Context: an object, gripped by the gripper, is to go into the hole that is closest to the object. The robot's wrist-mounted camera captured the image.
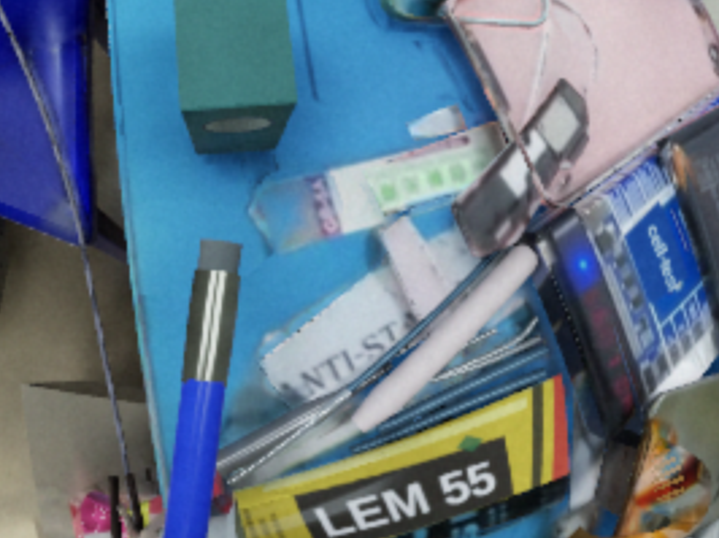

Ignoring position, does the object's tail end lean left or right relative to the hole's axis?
Left

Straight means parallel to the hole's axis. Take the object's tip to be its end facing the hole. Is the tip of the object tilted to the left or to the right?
The tip is tilted to the right.

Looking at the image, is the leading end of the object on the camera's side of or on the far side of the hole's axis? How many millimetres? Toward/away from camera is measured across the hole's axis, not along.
Can't tell exactly from this view: somewhere between 28.0 mm to the camera's side and 16.0 mm to the camera's side. I'd look again from closer, or from another side.

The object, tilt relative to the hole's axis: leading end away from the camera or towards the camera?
Away

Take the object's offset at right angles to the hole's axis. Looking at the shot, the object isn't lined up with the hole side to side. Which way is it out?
Left
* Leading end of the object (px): (221, 242)
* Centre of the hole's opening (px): (238, 125)
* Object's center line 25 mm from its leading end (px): (206, 368)
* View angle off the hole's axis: 77°
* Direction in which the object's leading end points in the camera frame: [0.12, -0.98, 0.18]
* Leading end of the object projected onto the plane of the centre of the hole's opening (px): (211, 108)
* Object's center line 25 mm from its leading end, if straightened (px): (230, 367)
